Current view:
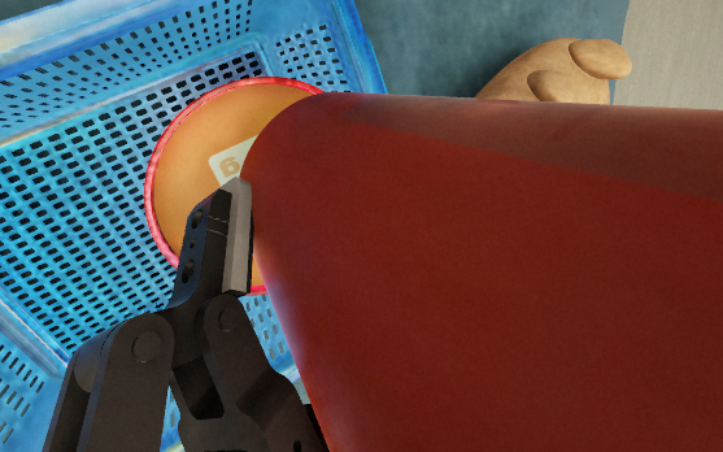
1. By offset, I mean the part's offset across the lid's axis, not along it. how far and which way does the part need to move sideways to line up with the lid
20.4 mm left
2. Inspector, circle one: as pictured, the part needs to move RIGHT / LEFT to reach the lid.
Left
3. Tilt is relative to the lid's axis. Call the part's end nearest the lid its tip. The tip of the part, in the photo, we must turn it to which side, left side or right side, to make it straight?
right
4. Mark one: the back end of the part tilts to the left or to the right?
right
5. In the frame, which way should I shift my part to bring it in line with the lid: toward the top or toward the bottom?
bottom
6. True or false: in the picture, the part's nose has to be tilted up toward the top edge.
False
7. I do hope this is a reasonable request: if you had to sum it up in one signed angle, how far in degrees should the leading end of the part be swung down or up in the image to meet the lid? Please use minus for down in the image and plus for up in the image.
-6°
